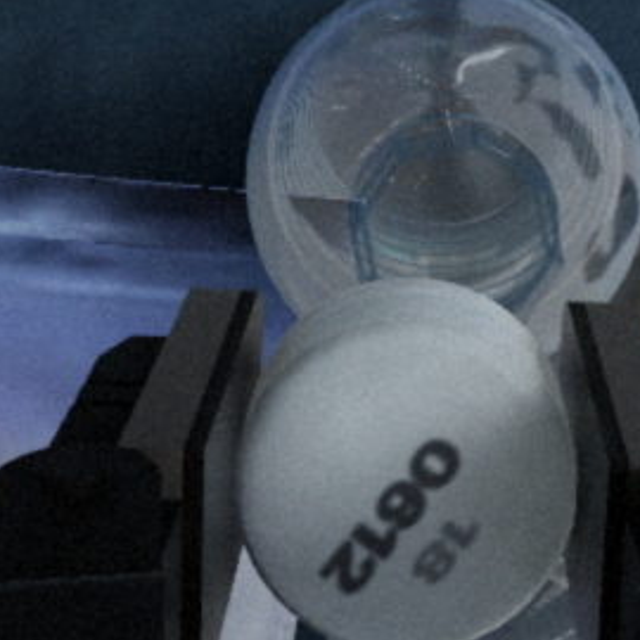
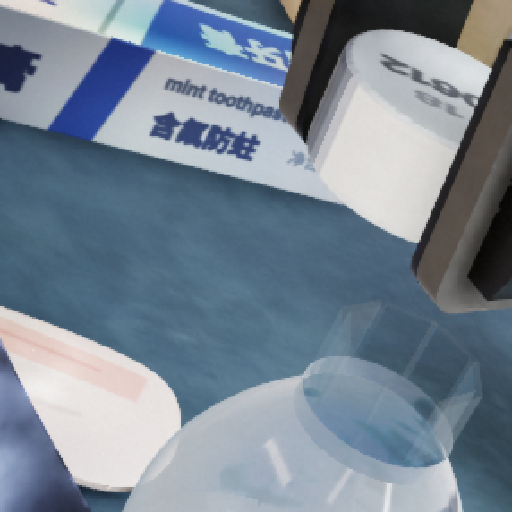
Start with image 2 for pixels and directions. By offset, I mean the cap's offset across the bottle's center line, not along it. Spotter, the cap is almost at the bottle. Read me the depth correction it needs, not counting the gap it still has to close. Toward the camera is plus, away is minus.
-6.3 mm
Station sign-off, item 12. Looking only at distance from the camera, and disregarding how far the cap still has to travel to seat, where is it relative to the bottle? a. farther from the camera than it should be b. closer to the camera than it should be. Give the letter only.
b
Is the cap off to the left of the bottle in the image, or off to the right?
It's off to the left.
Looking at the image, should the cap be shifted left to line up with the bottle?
No
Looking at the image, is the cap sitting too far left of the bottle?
Yes
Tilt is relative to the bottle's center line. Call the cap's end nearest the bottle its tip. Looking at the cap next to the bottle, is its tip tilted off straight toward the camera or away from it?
Its tip is tilted off away from the camera.
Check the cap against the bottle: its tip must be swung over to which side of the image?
Left
